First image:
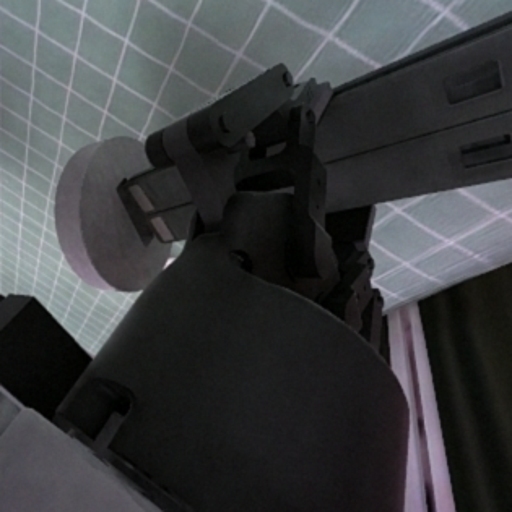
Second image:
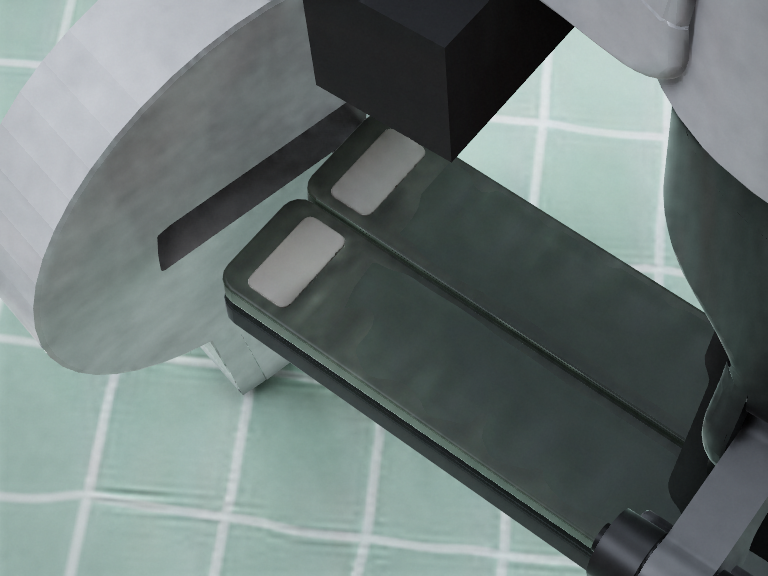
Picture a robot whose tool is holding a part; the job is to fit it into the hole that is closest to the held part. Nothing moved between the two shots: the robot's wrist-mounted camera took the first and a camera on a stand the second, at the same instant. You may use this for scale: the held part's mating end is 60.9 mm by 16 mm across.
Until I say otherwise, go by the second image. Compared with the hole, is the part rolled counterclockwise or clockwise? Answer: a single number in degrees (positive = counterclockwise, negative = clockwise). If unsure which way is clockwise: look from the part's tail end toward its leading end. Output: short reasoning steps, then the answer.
Across its leading end, its midline runs from (219, 291) to (373, 126)
Matched to the hole, that would run from (219, 292) to (373, 125)
So it's rolled about 1° clockwise
So: -1
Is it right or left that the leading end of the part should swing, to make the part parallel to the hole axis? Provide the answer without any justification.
Right
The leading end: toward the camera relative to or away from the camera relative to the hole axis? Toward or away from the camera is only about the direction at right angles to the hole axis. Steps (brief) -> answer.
The second image: leading end at (298, 206), hole at (264, 179)
The first image: leading end at (145, 211), hole at (136, 214)
Let g be the gap along the axis, d the offset away from the second image's camera, and s the offset to the right in the second image
s ≈ 1.4 mm
In the second image it looks 9.9 mm out along the axis: 0.91 g + 0.42 d = 9.9
In the first image it looks -1.6 mm across the axis (down is positive): -0.8 d - 0.6 s = -1.6
Solving: g = 10.4 mm, d = 1.0 mm
So: Away
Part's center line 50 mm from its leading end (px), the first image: (195, 196)
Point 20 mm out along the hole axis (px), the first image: (156, 212)
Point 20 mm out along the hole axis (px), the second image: (319, 237)
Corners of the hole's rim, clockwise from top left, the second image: (154, 236), (367, 87), (366, 128), (161, 272)
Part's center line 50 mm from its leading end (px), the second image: (471, 321)
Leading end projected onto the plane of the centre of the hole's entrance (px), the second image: (270, 176)
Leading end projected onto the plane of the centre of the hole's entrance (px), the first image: (135, 212)
